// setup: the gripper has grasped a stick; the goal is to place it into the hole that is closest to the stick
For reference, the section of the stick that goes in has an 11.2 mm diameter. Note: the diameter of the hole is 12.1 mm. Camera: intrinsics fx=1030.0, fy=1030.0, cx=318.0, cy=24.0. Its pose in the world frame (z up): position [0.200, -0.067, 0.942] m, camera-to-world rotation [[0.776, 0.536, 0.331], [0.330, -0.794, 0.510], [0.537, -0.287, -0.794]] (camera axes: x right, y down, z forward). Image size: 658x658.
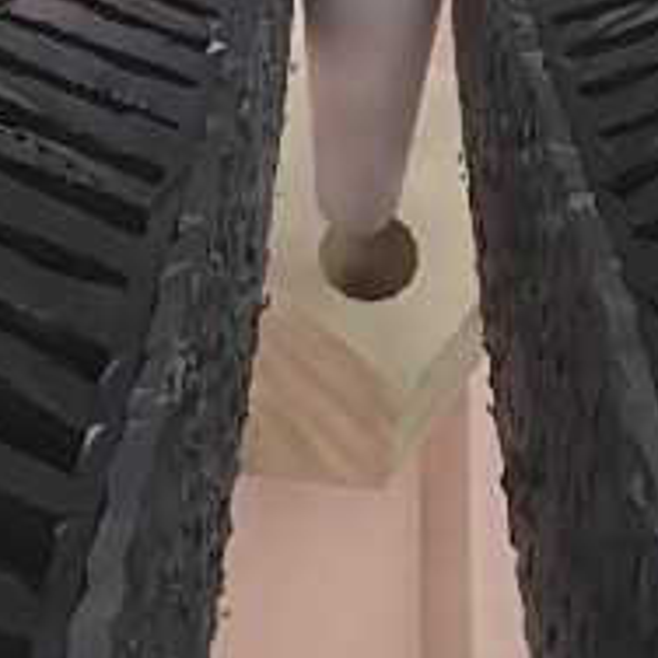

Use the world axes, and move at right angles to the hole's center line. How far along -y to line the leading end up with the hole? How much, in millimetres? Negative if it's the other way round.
-2.2
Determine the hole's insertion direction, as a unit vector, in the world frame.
[0.58, -0.08, -0.81]
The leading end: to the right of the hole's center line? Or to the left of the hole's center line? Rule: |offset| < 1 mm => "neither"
Left
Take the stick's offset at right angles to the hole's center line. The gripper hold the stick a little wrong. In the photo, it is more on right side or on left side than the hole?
Left side
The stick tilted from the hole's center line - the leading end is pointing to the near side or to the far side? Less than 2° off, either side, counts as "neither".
neither
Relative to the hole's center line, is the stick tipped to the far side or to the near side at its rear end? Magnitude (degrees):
0°
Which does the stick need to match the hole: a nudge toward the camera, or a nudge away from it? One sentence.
It needs a nudge away from the camera.
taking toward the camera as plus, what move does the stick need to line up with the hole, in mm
-1.8 mm
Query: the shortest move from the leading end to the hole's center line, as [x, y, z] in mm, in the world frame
[1.3, 2.2, 0.7]
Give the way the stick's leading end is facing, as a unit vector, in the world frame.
[0.59, -0.07, -0.81]
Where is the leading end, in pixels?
[356, 213]
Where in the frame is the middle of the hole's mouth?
[368, 254]
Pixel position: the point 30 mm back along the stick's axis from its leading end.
[367, 52]
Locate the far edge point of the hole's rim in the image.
[373, 209]
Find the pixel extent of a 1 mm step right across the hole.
8.4
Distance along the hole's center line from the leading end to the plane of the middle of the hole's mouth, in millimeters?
13.7 mm
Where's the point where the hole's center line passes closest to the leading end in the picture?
[374, 200]
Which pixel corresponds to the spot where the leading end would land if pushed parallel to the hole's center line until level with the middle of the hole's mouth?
[351, 266]
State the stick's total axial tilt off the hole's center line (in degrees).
0°
